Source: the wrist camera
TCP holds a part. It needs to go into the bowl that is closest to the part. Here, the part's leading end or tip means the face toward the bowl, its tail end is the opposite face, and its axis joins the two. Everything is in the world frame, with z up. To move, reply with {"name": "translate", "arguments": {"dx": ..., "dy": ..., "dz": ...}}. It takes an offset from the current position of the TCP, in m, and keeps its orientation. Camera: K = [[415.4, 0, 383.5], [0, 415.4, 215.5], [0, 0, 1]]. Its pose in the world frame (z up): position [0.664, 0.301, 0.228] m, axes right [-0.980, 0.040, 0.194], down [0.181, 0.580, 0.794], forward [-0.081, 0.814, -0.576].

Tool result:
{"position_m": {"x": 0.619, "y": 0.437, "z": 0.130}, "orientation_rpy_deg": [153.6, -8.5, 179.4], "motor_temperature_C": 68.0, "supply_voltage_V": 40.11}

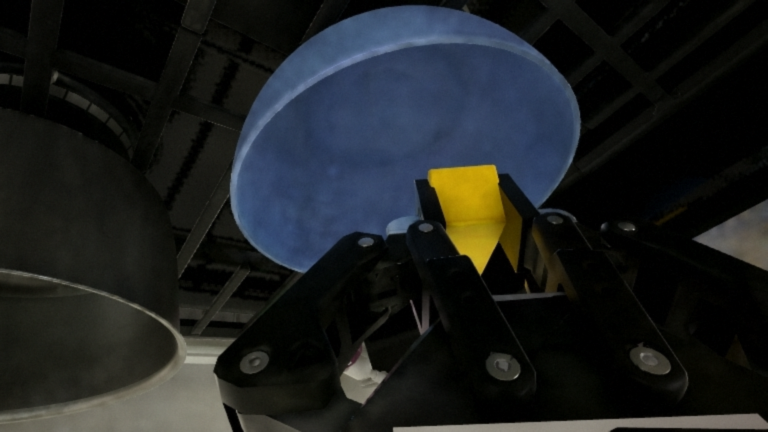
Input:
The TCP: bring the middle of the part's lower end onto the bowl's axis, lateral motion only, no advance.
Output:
{"name": "translate", "arguments": {"dx": 0.015, "dy": 0.003, "dz": 0.000}}
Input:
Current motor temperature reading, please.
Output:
68.0 C
